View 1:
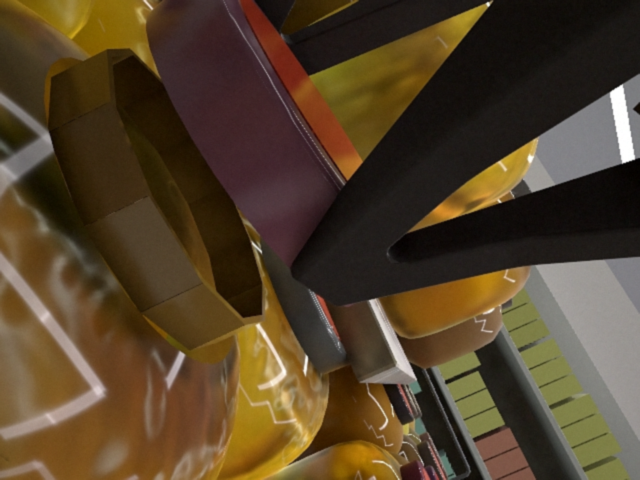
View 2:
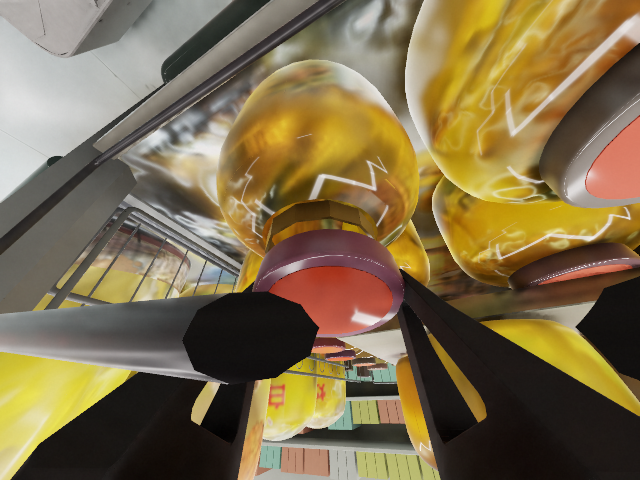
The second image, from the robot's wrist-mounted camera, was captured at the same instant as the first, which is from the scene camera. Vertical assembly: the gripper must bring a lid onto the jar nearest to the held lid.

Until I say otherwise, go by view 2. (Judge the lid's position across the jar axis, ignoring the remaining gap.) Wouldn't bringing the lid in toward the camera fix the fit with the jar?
Yes
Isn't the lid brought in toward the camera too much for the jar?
No
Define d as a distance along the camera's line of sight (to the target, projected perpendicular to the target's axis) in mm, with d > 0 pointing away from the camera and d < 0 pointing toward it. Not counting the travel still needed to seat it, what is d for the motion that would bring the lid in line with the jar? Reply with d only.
-3.3
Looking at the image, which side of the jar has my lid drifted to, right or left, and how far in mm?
Right, 3.0 mm
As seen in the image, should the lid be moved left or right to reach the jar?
Left
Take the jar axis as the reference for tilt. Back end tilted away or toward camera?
toward
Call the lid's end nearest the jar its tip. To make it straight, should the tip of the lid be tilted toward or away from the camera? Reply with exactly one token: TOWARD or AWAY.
TOWARD
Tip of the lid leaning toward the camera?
No
